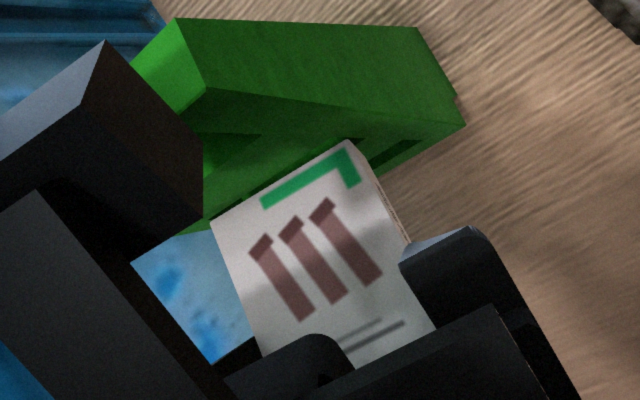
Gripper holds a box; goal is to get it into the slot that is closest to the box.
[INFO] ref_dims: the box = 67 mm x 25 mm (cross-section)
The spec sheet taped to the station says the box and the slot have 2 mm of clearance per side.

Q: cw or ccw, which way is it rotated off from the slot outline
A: cw
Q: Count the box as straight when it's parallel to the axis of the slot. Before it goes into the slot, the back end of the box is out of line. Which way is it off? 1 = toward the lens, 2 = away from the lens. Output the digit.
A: 1
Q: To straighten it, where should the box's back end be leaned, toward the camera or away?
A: It should be leaned away from the camera.
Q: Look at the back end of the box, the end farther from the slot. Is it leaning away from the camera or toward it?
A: Toward it
